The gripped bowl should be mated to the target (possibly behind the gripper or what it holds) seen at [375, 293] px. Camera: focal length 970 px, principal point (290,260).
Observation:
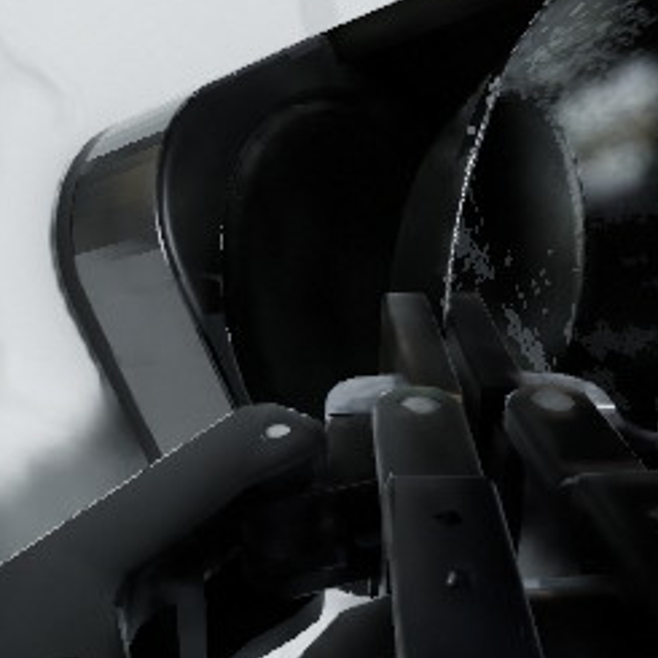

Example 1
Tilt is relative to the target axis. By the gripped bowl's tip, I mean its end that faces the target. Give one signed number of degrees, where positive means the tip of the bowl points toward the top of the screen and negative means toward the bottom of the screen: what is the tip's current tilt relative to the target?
15
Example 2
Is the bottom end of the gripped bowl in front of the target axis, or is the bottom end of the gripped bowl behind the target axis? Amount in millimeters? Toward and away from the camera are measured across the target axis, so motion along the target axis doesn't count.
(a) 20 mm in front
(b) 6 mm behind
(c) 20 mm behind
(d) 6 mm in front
a
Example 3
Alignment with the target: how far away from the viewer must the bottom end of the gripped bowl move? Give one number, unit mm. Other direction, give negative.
+20
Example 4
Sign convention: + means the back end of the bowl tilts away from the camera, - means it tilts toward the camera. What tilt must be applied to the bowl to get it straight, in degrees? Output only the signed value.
+2
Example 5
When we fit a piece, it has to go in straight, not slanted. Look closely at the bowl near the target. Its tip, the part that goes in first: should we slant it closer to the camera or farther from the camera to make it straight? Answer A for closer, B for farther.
A
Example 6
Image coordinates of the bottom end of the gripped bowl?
(498,278)
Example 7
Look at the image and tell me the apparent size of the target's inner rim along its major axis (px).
426 px
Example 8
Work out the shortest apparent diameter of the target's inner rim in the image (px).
258 px
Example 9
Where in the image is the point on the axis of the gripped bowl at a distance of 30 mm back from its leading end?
(624,294)
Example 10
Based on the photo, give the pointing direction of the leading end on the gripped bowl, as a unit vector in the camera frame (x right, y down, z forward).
[-0.73, -0.10, 0.68]
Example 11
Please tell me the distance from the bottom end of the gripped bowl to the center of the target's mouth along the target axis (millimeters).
51 mm
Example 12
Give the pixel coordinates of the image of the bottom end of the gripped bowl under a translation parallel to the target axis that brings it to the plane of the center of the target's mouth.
(330,308)
